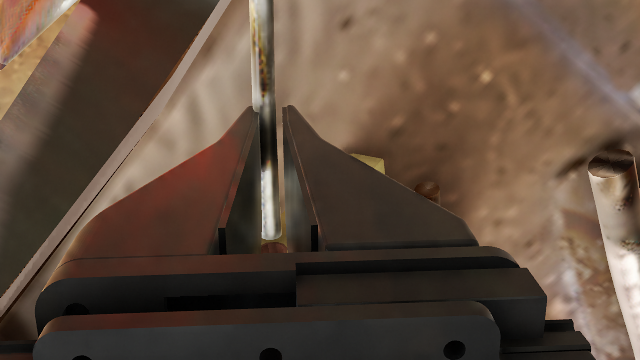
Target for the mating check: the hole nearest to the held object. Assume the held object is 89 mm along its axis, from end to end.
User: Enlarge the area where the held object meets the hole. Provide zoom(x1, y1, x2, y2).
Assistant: zoom(160, 100, 340, 280)
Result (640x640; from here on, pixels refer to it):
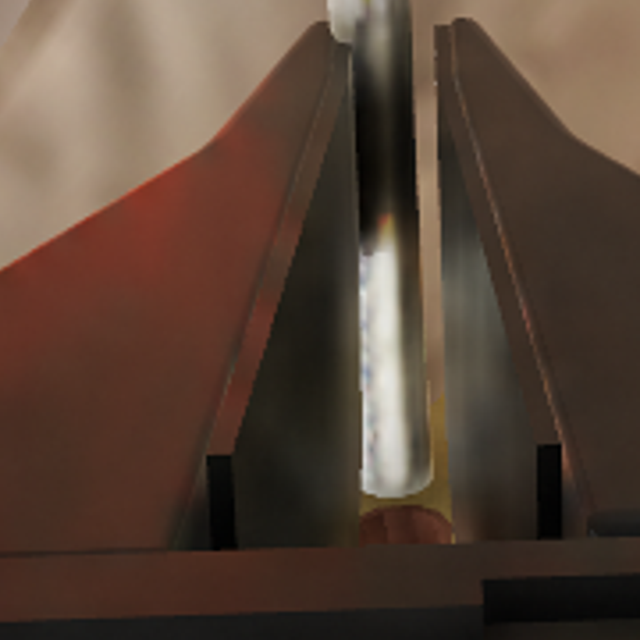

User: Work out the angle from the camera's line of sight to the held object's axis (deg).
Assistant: 57

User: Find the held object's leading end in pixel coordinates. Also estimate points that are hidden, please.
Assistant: (392, 475)

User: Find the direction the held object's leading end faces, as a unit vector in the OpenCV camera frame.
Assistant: [0.00, 0.87, 0.49]

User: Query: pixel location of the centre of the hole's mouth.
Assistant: (396, 537)

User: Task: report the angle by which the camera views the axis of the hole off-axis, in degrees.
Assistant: 53

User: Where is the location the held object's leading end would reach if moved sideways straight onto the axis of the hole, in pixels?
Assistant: (392, 520)

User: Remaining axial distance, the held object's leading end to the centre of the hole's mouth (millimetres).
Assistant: 1.4 mm

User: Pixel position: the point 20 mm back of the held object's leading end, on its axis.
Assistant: (381, 217)

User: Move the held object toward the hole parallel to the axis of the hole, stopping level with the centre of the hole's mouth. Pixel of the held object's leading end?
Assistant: (395, 491)

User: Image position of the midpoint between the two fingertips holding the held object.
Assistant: (402, 114)

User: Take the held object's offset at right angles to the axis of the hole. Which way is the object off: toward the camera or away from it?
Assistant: Away from the camera, 5.1 mm.

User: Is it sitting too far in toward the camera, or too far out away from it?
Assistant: Too far out away from it

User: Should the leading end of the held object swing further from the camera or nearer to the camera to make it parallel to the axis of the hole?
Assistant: further

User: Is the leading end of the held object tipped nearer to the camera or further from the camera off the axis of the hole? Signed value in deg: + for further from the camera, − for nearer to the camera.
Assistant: -2
